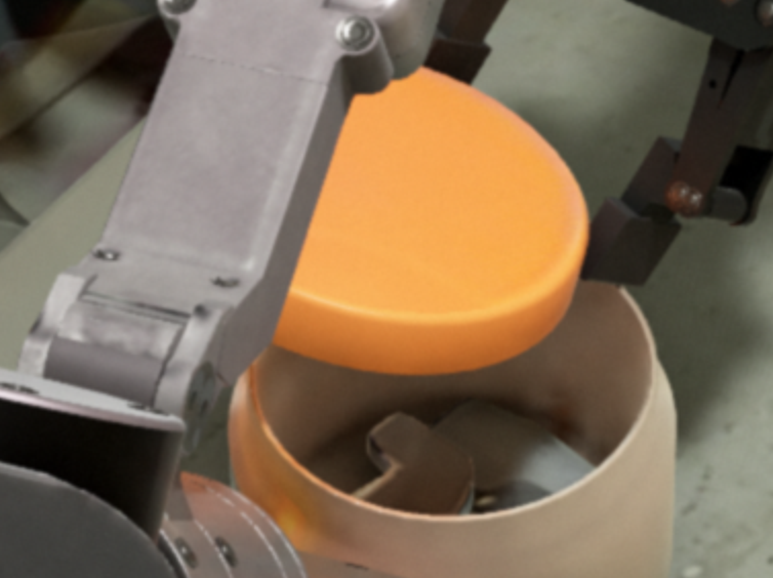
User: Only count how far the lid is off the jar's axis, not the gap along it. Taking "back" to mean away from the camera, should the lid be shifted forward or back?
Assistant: forward

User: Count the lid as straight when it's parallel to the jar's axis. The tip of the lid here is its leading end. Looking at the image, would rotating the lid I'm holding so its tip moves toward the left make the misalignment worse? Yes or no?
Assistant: Yes

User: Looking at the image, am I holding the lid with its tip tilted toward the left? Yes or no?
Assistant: Yes

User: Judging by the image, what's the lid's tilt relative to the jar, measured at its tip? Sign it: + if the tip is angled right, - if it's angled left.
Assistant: -14°

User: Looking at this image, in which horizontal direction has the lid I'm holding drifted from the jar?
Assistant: To the left.

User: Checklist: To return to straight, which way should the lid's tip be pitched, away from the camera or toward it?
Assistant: The tip should be pitched 9° away from the camera.

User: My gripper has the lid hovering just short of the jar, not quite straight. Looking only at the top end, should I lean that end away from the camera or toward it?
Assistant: Toward the camera.

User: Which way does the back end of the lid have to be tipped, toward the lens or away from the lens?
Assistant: Toward the lens
